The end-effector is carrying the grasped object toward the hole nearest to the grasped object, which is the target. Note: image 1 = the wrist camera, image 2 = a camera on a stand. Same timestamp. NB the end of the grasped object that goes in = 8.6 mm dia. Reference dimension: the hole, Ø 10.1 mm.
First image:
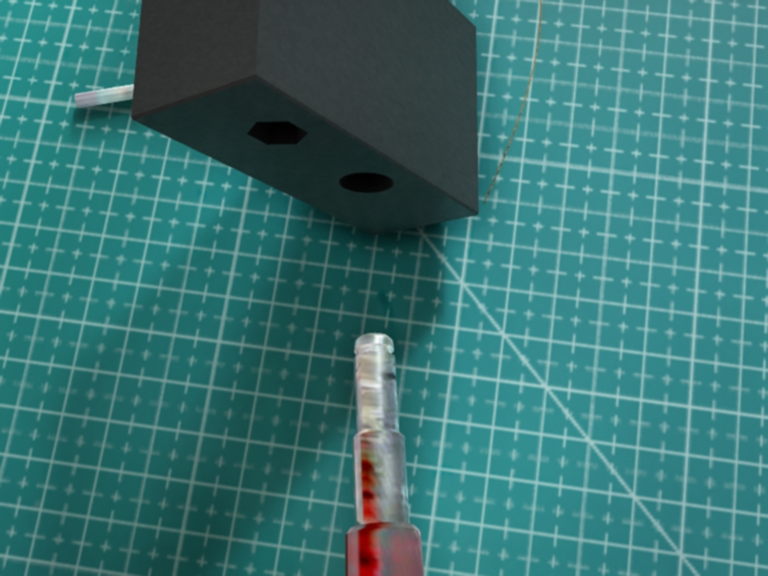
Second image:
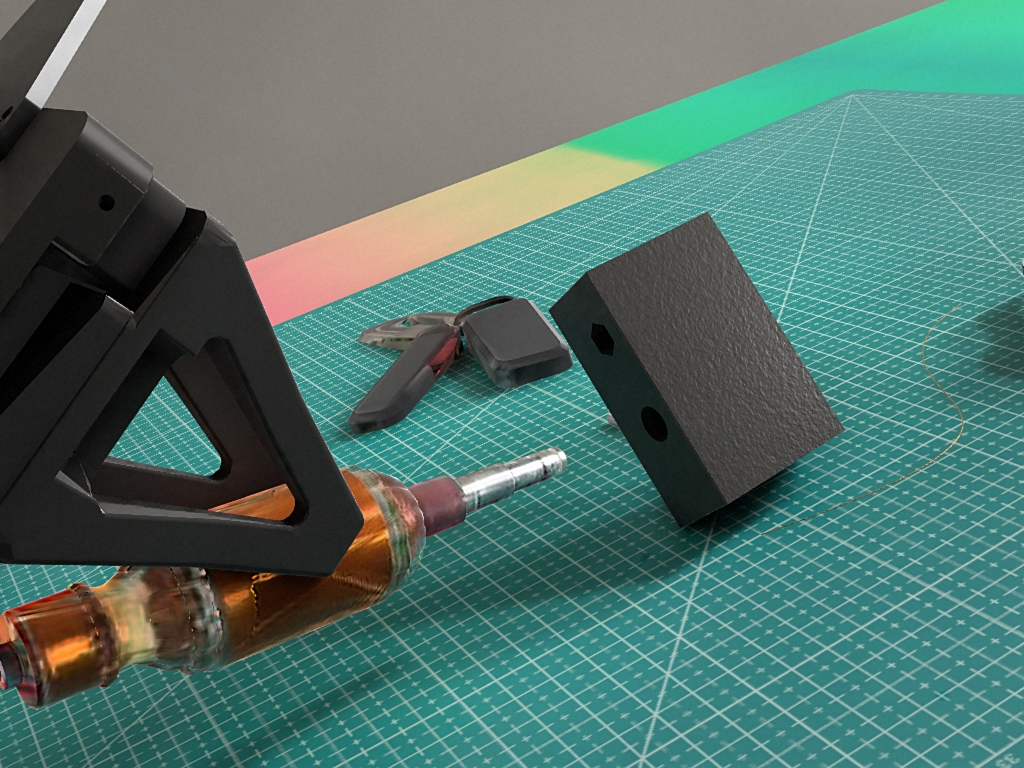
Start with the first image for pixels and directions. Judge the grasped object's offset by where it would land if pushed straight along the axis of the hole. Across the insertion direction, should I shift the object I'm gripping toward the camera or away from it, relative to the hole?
I should shift it away from the camera.
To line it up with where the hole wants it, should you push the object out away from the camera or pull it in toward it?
Push out
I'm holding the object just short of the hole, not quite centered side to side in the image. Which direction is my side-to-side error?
Rightward.
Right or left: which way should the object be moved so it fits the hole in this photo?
left
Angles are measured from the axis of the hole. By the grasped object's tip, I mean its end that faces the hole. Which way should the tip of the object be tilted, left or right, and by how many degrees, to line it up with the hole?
Right, 3 degrees
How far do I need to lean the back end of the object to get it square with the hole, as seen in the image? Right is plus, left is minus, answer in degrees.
-3°
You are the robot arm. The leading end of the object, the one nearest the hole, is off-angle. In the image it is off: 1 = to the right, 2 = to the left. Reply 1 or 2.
2
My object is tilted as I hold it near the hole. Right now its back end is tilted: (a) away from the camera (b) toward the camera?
b
